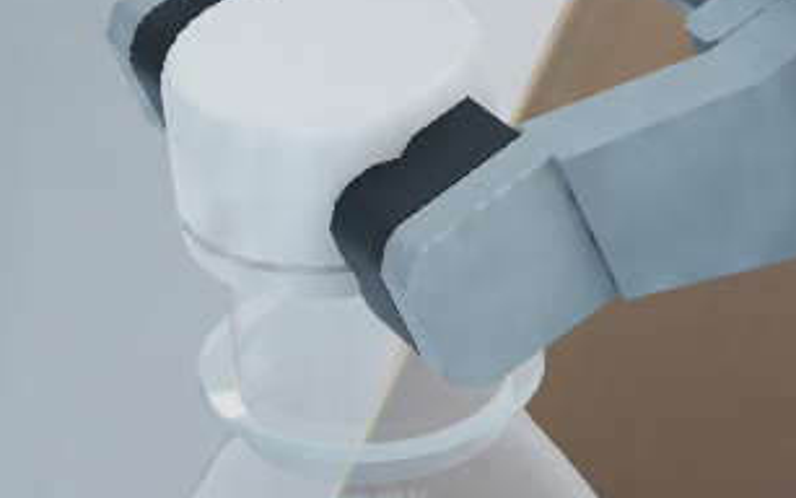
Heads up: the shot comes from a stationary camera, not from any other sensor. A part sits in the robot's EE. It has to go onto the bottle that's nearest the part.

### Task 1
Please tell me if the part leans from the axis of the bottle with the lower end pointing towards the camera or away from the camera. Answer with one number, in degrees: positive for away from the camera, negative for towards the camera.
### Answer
+1

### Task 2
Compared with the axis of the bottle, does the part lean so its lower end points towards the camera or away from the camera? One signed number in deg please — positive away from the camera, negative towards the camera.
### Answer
+1
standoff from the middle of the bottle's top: 1.43 cm
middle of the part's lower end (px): (345, 211)
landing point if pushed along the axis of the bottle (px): (356, 340)

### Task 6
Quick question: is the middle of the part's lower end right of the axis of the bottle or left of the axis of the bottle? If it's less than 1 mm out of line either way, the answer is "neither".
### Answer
left

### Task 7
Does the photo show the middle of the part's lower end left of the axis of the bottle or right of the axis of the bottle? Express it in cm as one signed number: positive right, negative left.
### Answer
-0.12

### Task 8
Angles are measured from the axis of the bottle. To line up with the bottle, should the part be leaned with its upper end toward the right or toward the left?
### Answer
Its upper end should be leaned toward the right.

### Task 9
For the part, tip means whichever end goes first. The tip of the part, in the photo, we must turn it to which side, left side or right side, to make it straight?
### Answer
left
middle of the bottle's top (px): (370, 351)

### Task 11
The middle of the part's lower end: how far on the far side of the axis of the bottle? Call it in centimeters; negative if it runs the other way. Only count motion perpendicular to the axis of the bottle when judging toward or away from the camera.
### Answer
+0.21

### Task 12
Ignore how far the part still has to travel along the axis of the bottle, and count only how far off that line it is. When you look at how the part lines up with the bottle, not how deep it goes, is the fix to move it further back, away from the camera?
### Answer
No
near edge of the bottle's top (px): (378, 444)
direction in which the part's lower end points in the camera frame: [0.12, 0.84, 0.53]
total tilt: 3°
